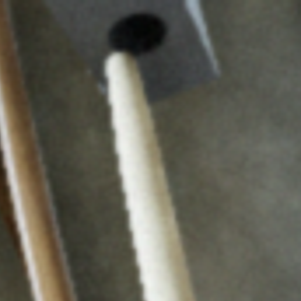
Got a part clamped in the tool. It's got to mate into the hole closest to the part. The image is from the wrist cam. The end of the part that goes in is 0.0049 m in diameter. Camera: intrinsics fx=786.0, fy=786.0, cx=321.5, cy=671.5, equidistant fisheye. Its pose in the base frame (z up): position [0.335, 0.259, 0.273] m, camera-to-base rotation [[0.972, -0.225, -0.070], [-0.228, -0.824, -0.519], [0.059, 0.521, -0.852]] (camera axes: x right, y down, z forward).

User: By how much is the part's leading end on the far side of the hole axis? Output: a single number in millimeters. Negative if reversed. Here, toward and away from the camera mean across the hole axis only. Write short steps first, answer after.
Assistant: Leading end at (120, 59), hole at (137, 34)
Gap along the axis ≈ 1.0 mm
Pushed straight in, it lands at (119, 55)
Its miss has a component of 16.0 px farther from the camera
Scale that way ≈ 5.08 px/mm
Offset = 16.0 / 5.08 = 3.1 mm
Answer: 3.1
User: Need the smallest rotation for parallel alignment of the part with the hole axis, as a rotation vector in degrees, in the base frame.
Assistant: [0, 0, 0]
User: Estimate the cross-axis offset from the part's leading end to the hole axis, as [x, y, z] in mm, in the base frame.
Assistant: [3.3, 1.5, 2.2]
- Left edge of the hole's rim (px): (107, 41)
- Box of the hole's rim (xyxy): [107, 13, 166, 55]
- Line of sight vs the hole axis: 39°
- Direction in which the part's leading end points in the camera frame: [-0.24, -0.97, 0.04]
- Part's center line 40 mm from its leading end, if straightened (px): (163, 280)
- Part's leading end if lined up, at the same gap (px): (138, 39)
